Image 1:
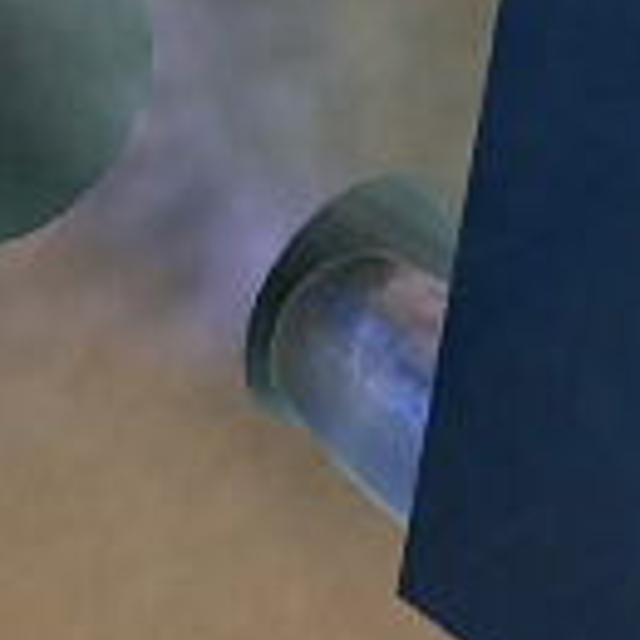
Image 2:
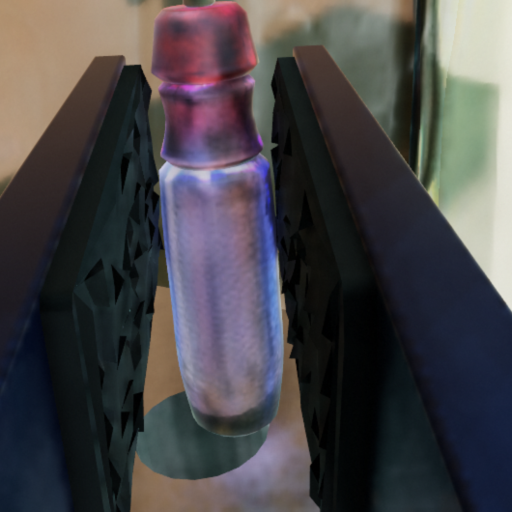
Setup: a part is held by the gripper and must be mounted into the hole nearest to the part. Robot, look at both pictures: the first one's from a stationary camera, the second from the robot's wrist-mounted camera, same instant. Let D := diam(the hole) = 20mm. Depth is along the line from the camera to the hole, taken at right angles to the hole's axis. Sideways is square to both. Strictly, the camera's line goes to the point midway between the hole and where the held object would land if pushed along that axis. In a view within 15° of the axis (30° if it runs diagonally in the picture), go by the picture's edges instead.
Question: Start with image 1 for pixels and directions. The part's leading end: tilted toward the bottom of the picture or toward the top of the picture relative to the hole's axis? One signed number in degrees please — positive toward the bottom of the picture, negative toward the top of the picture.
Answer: -5
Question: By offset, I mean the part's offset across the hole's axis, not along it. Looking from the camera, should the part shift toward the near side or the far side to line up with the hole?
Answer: Far side
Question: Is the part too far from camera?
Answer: No
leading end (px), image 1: [329, 316]
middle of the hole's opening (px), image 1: [352, 302]
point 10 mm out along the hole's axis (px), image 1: [448, 367]
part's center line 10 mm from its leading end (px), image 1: [419, 393]
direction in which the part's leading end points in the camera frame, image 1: [-0.69, -0.51, 0.51]
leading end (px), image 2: [236, 415]
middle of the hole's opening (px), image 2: [201, 429]
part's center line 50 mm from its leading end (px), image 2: [204, 65]
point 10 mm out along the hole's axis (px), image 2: [190, 374]
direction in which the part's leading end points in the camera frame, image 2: [0.09, 0.92, 0.38]
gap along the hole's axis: 3.1 mm
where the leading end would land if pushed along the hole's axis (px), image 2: [238, 432]
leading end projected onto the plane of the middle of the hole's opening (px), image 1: [299, 296]
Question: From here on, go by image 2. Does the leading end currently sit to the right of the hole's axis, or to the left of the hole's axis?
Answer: right
